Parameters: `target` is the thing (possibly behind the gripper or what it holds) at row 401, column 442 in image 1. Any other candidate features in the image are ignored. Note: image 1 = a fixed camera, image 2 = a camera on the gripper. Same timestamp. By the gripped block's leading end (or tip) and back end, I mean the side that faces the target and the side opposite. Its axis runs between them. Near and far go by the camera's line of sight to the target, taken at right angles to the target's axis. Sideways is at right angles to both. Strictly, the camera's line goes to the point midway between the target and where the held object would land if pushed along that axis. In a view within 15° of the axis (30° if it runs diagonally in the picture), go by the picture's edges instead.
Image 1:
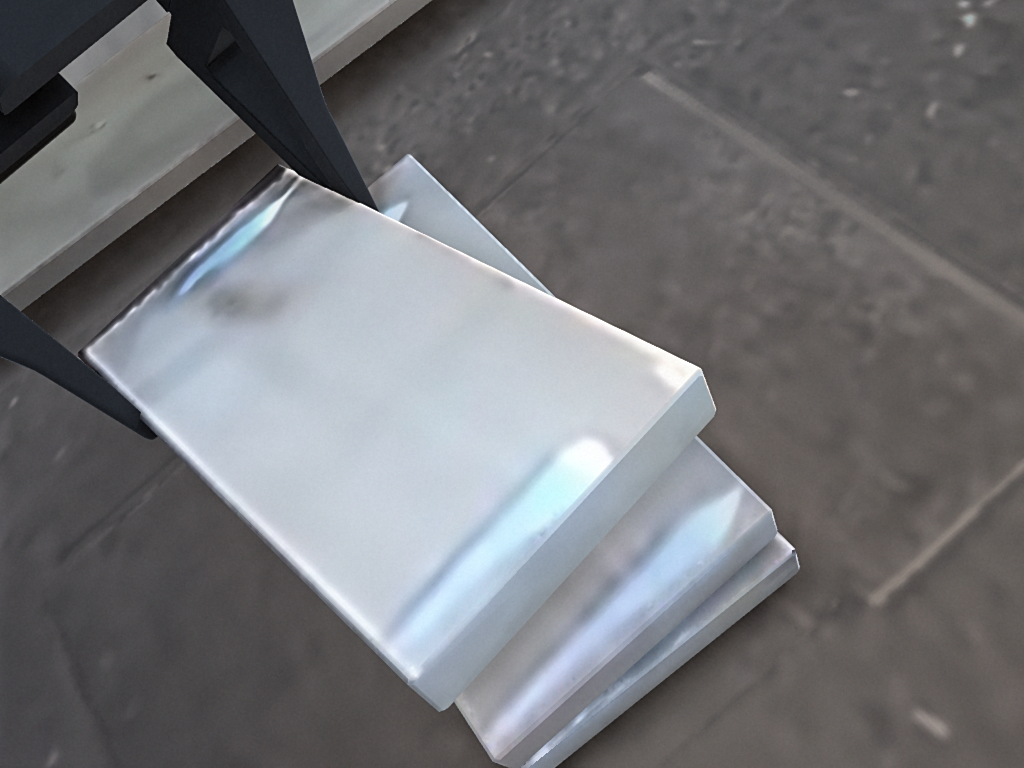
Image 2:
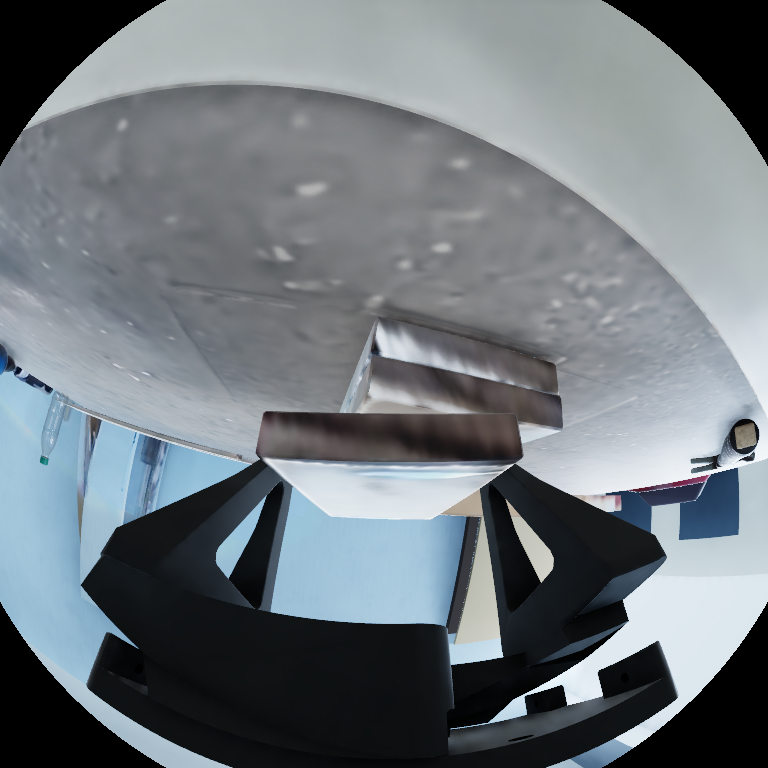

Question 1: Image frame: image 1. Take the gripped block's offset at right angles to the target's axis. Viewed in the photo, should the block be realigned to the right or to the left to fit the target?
Right
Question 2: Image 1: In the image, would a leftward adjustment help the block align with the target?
No
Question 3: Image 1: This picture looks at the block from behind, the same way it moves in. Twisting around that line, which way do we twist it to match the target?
Clockwise.
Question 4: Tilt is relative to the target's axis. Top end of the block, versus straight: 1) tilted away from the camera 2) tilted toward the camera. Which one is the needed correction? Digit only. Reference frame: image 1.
2
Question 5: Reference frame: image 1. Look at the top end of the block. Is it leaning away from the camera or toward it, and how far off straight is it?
Away from the camera, 10.1 degrees
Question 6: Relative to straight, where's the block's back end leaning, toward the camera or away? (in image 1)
It's leaning away from the camera.
